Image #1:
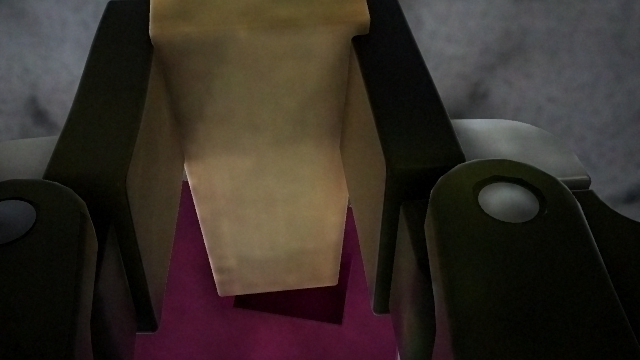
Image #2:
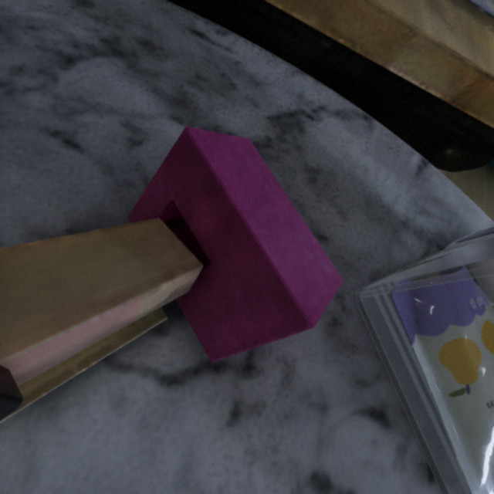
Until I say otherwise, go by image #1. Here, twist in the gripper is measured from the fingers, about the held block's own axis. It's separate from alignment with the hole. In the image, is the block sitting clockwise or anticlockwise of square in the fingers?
anticlockwise
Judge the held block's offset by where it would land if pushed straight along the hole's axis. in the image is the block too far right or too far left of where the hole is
too far left
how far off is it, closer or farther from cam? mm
farther, 3.1 mm
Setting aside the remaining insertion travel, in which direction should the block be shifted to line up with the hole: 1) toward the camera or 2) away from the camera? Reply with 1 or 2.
1
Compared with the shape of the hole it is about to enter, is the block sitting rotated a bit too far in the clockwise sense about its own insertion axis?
No
